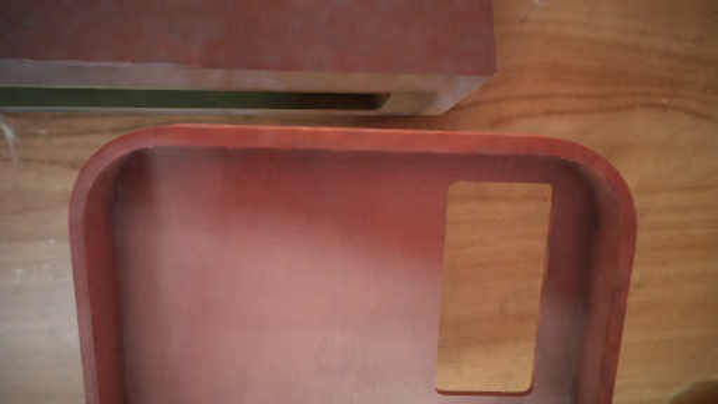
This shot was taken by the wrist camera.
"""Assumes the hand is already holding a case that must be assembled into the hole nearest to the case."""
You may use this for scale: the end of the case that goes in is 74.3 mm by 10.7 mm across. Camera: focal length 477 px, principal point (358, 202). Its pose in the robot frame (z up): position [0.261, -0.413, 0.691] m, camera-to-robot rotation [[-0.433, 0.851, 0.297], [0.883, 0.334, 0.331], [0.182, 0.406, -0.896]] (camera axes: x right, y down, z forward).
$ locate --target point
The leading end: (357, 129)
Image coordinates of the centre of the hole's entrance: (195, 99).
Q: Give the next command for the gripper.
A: Swing the case's rear end 17° toward the camera, pivoting on its leading end. Twist it 11° clockwise, as seen from its rear end. Move the case 25.0 mm left and 31.0 mm away from the camera. Then push it straight in.

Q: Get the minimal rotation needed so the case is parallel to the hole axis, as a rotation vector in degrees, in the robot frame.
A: [6, -16, 1]

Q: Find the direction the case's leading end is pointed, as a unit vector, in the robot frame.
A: [-0.91, -0.37, -0.21]

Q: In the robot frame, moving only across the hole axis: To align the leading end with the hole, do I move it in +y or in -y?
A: -y

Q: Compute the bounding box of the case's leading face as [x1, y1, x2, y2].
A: [112, 121, 599, 138]

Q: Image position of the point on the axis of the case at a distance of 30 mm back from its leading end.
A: (352, 334)

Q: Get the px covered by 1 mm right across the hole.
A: 5.5

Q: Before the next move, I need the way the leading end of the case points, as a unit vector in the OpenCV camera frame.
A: [0.03, -0.98, -0.21]

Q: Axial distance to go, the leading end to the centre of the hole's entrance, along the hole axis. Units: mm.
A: 13.4 mm

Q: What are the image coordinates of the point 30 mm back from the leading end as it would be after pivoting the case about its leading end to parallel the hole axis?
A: (368, 357)

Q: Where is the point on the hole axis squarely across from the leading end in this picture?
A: (196, 169)

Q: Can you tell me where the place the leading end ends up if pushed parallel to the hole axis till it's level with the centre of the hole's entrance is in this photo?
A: (353, 33)
